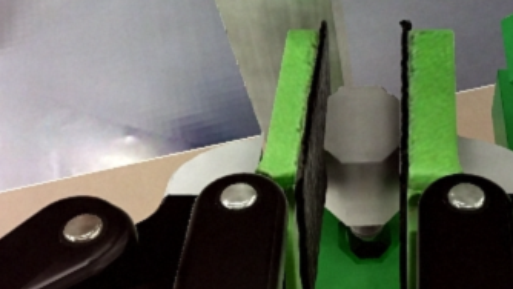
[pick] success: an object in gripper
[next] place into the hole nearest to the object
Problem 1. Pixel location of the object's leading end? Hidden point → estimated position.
(367, 232)
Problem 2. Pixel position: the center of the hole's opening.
(368, 234)
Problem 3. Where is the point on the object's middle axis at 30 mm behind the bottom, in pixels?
(362, 148)
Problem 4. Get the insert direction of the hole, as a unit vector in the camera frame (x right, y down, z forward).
[0.07, 0.54, 0.84]
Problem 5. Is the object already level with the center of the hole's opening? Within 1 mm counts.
Yes
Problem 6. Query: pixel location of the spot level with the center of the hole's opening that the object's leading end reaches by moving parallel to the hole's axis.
(367, 233)
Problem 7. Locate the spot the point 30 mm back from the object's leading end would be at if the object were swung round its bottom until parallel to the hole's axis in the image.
(357, 173)
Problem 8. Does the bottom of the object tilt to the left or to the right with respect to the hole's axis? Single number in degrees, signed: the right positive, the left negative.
-3
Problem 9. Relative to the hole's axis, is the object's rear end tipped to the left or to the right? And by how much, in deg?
Right, 3 degrees
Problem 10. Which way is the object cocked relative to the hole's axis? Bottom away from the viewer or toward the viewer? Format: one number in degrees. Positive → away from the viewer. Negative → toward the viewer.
-9
